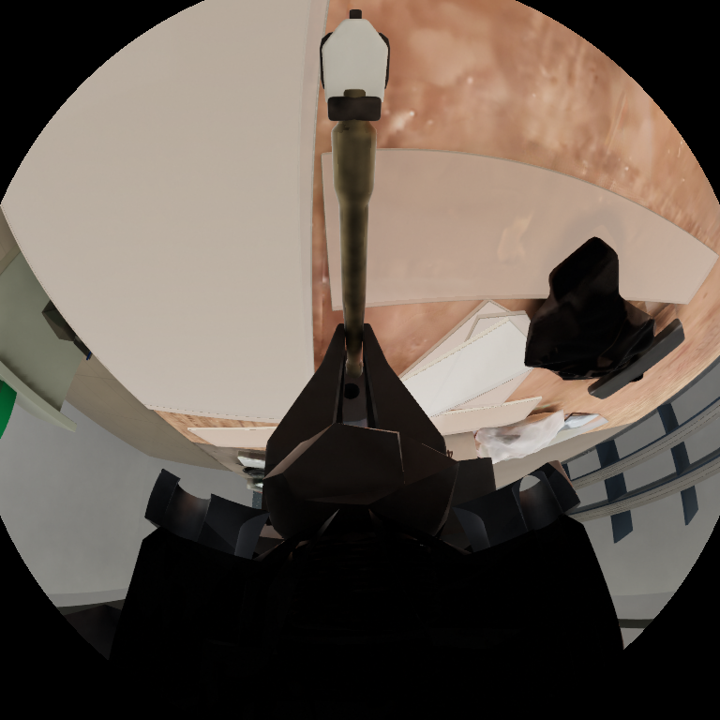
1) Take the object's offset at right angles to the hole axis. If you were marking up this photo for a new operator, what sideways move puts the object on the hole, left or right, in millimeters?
Left, 2.3 mm

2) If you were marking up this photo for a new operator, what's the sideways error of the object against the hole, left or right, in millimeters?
Right, 2.3 mm

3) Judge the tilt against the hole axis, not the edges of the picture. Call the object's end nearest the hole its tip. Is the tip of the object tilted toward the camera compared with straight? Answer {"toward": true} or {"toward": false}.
{"toward": false}

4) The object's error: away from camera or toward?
Away from the camera.
